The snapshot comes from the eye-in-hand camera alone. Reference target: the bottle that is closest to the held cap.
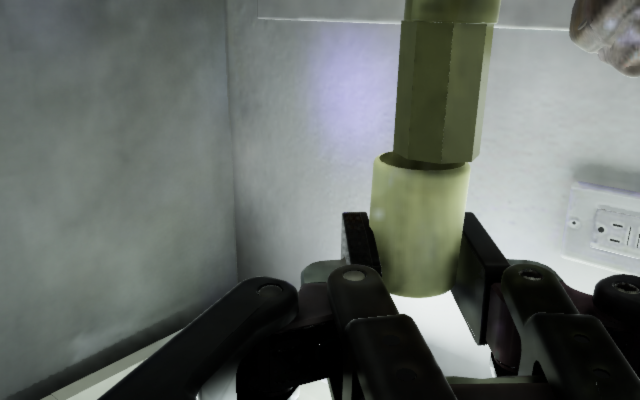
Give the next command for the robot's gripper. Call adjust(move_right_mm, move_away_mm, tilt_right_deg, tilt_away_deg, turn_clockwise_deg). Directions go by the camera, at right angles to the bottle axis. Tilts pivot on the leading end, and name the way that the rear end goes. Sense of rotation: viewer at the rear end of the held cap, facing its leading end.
adjust(3.3, -7.2, 0, 0, 0)
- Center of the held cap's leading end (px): [421, 159]
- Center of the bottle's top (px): [435, 153]
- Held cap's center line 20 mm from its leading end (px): [416, 231]
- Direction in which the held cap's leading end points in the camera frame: [0.02, -0.95, -0.31]
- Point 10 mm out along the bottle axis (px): [432, 191]
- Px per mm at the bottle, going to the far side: 0.9
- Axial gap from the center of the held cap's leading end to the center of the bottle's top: 0.4 cm
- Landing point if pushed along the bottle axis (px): [422, 145]
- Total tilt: 0.4 degrees
